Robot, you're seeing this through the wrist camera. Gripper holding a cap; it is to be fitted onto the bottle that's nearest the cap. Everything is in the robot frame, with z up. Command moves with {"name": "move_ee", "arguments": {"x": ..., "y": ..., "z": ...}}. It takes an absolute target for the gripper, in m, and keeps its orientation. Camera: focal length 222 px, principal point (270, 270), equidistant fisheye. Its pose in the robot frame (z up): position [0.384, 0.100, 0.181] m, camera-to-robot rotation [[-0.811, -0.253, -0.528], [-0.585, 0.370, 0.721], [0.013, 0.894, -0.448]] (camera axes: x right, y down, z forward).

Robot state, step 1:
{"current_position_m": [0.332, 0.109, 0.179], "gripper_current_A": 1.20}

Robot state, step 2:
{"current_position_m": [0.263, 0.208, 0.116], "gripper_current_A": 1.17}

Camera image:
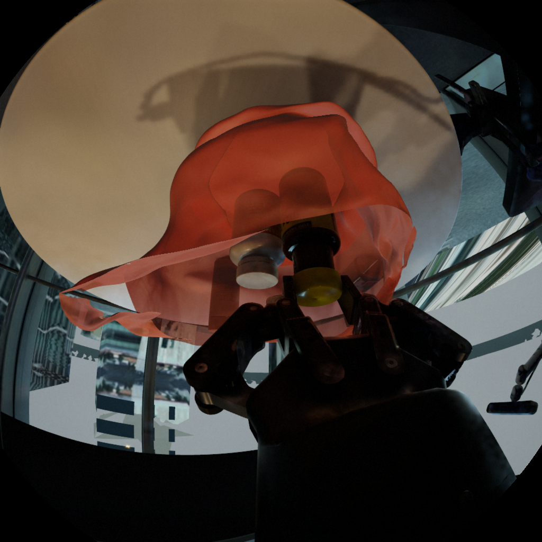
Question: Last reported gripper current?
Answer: 1.17 A
